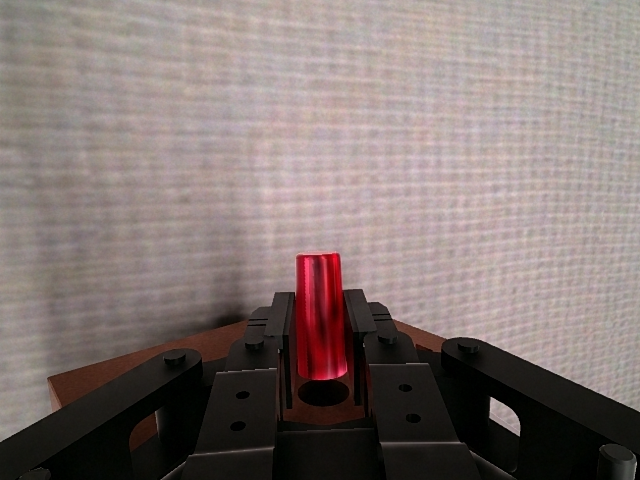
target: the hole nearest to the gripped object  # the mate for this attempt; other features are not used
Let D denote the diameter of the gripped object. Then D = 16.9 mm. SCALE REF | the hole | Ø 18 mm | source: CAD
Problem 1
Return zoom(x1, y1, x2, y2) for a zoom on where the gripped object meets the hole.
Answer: zoom(220, 180, 470, 430)
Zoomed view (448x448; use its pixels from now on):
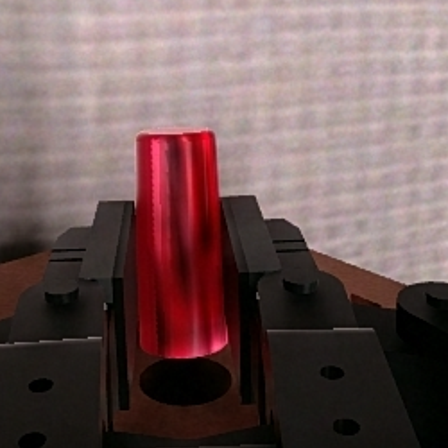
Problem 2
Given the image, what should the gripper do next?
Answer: Tilt the gripped object's rear end 7° nearer to the camera, pivoting on its leading end. Move the gripped object 2.2 mm nearer to the camera. Then slide it straight in.
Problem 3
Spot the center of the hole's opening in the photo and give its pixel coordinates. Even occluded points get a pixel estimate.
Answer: (185, 379)
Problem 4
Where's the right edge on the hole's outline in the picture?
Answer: (232, 378)
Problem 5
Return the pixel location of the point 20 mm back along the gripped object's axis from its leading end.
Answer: (179, 240)
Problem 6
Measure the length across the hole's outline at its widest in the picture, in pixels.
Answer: 94 px
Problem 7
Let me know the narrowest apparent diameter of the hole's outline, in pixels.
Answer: 50 px
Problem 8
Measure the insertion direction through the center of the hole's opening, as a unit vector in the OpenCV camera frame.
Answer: [0.02, 0.98, 0.21]
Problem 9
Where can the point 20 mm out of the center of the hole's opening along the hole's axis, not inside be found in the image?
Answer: (183, 282)
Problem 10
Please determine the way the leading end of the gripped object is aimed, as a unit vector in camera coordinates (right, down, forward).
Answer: [0.04, 1.00, 0.08]
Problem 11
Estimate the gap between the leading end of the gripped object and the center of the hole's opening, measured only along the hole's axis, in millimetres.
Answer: 6.8 mm
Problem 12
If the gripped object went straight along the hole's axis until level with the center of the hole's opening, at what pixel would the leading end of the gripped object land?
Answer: (184, 373)
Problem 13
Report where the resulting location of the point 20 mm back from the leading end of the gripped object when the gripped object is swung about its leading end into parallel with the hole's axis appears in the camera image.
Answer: (181, 244)
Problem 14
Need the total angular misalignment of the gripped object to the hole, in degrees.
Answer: 7°
